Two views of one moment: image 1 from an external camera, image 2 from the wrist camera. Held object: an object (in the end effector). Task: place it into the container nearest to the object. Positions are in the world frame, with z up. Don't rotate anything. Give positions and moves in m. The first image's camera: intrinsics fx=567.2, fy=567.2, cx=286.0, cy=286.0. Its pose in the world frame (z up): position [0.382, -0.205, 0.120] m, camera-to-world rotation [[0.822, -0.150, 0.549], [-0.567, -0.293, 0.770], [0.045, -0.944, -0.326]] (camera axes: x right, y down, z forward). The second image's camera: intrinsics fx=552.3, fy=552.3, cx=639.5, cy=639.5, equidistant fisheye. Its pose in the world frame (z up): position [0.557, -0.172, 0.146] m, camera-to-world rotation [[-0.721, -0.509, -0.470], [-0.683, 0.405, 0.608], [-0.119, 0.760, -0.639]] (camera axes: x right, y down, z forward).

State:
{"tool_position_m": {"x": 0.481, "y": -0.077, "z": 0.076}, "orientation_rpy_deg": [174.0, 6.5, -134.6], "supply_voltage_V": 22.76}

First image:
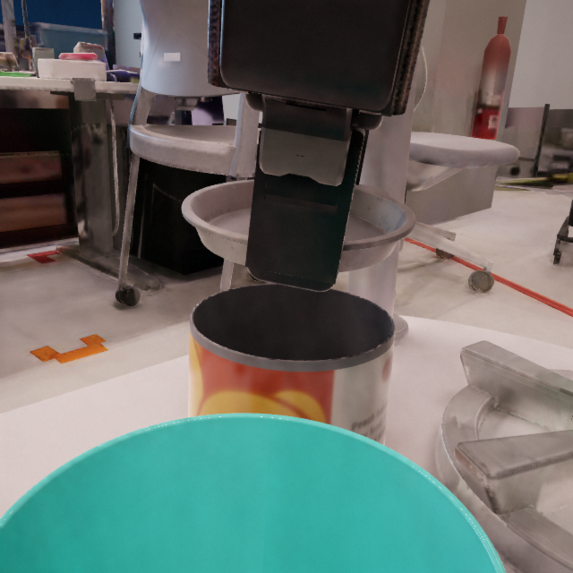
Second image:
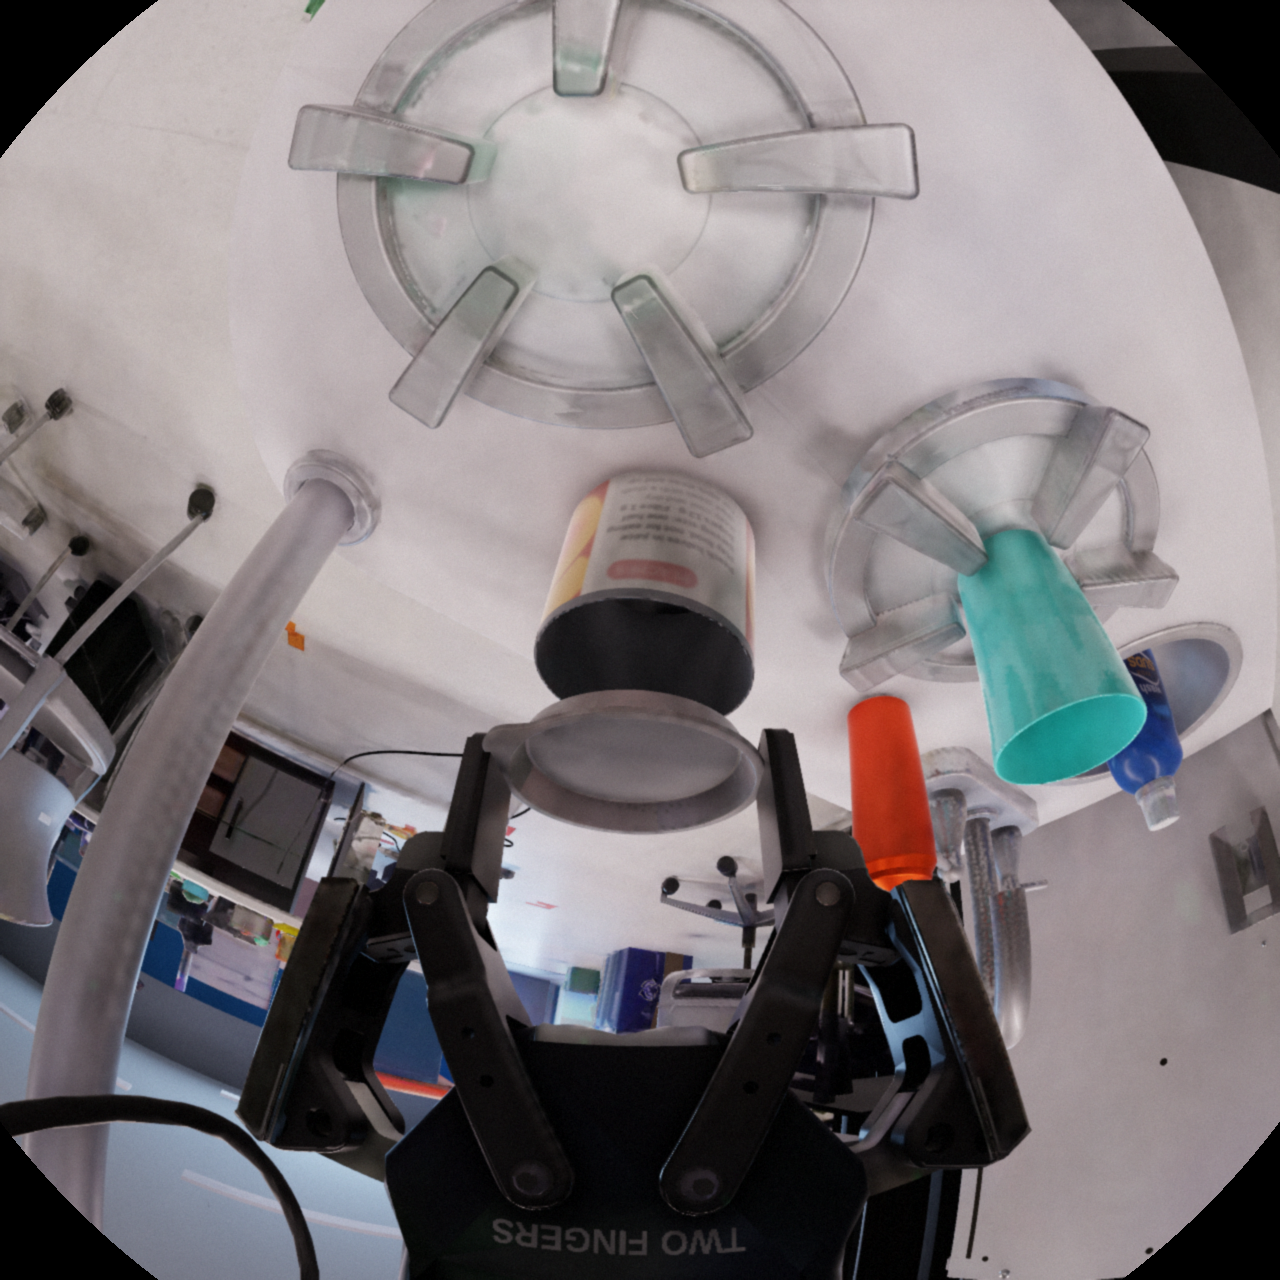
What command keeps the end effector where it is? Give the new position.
{"x": 0.481, "y": -0.077, "z": 0.076}
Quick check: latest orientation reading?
[174.0, 6.5, -134.6]
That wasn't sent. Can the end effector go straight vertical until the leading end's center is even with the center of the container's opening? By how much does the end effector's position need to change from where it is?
{"x": 0.000, "y": 0.000, "z": -0.025}
